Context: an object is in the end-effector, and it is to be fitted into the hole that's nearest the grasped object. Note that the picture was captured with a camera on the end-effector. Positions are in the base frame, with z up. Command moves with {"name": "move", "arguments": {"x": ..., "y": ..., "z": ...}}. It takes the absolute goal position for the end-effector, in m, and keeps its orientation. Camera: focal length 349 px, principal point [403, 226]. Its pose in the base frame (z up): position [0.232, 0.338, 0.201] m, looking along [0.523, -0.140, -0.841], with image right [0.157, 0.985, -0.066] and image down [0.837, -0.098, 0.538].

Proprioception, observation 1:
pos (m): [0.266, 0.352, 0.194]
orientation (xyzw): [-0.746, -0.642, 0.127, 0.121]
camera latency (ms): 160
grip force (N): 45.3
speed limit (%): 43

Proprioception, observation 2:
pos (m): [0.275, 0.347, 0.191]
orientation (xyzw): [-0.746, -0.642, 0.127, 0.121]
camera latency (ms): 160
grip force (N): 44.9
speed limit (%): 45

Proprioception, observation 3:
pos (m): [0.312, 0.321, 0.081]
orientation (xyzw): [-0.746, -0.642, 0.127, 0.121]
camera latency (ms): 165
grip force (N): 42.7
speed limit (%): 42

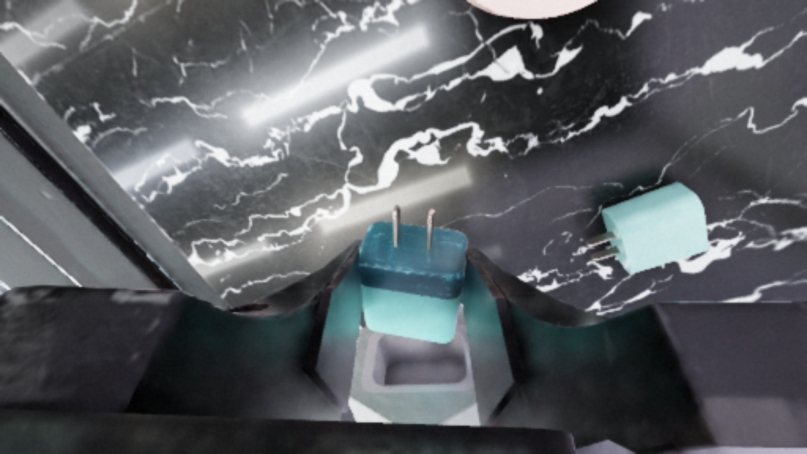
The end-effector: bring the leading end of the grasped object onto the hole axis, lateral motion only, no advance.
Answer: {"name": "move", "arguments": {"x": 0.312, "y": 0.321, "z": 0.083}}
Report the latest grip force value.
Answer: 42.7 N
